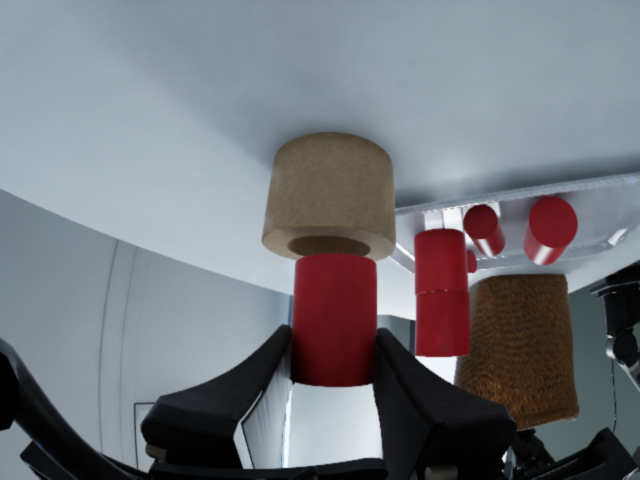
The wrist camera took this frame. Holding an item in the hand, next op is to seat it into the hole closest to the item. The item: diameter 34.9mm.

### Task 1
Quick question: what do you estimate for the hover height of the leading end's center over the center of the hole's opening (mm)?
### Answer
10.4
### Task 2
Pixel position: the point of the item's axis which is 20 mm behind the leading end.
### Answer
[334, 311]
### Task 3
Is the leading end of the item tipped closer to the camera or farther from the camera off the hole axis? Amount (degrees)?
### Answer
1 deg farther
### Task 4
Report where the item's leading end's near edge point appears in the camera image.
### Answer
[337, 252]
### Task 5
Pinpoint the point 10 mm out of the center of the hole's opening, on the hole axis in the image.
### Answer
[327, 269]
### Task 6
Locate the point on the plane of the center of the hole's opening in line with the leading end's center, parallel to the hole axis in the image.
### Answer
[337, 241]
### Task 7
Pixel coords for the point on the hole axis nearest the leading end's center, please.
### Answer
[327, 270]
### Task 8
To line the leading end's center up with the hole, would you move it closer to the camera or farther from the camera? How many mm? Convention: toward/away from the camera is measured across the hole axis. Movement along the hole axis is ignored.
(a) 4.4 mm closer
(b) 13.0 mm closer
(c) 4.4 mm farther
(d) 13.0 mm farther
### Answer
d
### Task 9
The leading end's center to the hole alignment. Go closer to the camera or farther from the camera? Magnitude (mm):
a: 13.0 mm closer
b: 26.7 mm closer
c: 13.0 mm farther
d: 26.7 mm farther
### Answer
c
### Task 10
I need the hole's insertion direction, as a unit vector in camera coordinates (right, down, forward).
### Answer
[0.06, -0.95, 0.31]
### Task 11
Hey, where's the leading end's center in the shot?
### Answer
[335, 264]
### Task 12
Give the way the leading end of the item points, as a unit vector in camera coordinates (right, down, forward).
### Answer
[0.03, -0.94, 0.33]
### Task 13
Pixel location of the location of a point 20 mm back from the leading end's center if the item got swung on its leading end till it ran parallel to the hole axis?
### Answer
[333, 311]
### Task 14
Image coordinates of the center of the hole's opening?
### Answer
[328, 249]
